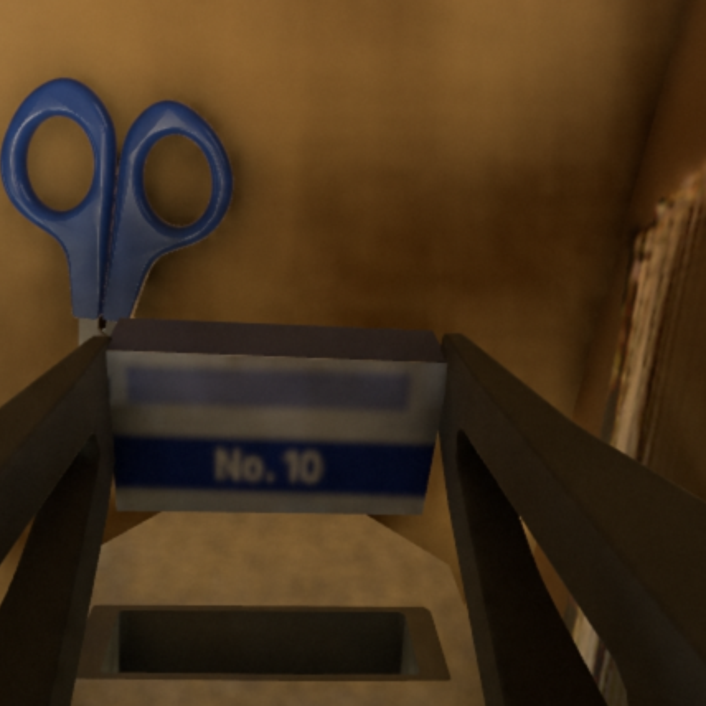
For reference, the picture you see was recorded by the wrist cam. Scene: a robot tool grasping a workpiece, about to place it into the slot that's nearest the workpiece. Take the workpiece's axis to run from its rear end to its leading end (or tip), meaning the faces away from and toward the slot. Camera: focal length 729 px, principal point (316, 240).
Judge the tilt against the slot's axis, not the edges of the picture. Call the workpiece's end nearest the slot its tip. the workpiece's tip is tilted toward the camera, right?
no
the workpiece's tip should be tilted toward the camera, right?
yes
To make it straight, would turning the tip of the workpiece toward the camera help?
Yes
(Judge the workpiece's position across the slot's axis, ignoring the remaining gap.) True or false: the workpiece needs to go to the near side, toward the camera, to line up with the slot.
True
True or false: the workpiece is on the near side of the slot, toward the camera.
False
